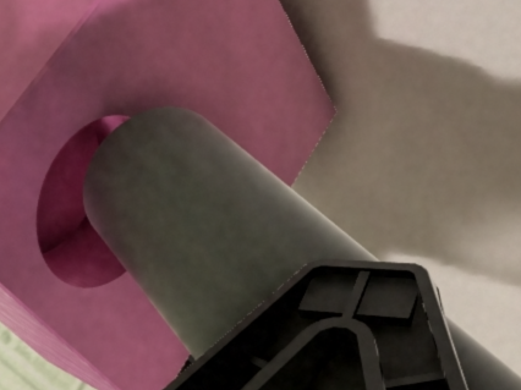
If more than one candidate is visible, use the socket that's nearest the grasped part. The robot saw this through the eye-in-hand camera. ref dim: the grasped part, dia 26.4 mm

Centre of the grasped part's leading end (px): [155, 178]
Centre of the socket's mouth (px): [106, 202]
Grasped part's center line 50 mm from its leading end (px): [326, 354]
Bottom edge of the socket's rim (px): [77, 287]
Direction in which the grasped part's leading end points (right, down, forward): [-0.44, -0.38, 0.81]
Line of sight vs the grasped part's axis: 38°
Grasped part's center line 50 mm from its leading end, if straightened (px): [424, 263]
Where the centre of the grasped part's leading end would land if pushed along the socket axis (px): [128, 169]
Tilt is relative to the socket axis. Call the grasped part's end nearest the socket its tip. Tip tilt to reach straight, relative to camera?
14° toward the camera.
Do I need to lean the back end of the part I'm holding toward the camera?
No.
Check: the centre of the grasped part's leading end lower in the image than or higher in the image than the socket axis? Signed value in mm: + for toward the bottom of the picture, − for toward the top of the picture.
-7
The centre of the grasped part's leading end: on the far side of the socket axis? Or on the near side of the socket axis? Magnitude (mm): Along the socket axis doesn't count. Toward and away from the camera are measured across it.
Far side, 3 mm
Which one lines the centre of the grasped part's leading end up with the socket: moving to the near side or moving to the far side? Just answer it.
Near side
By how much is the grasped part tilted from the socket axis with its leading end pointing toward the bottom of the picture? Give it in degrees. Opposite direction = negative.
-17
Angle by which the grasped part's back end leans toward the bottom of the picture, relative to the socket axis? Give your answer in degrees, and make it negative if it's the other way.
17
